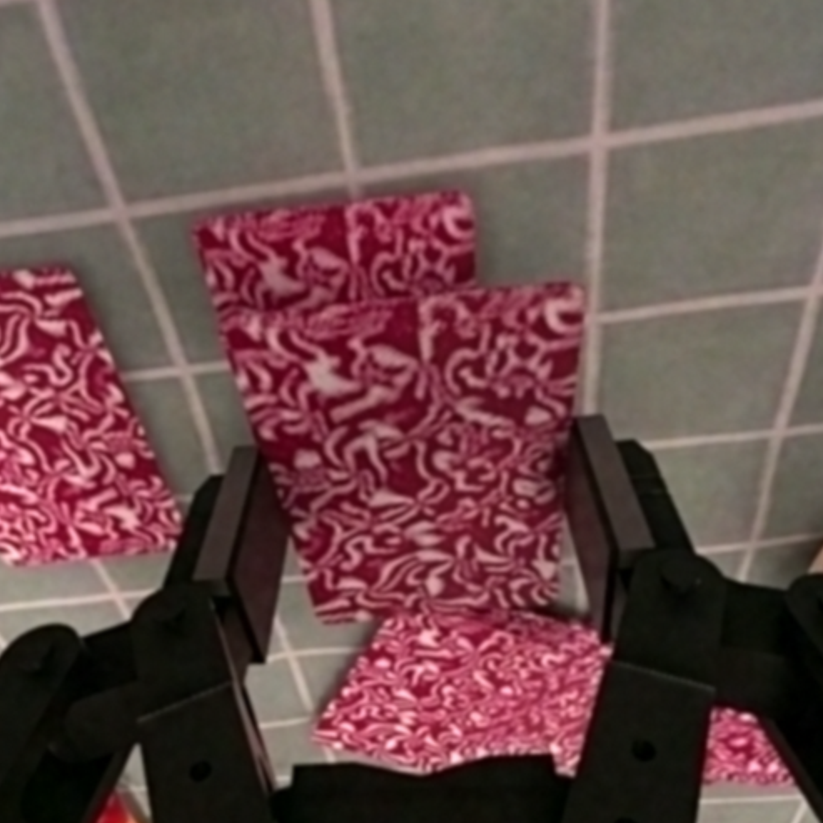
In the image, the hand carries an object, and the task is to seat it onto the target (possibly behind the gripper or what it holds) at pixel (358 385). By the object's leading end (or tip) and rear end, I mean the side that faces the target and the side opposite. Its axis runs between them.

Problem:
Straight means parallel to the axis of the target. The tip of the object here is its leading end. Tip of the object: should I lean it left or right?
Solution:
Right.
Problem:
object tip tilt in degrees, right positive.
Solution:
-2
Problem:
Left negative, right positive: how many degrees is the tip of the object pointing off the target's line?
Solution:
-2°
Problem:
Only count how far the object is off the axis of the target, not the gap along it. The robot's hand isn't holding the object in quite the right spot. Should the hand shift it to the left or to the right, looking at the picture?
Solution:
It should shift it to the left.
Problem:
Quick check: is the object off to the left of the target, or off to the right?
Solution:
It's off to the right.
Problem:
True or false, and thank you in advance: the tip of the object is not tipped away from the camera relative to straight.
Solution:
True
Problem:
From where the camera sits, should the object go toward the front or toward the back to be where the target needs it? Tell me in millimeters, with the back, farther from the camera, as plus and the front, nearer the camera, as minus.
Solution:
+2.1 mm
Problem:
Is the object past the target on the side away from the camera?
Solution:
No
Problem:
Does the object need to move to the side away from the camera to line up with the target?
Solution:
Yes
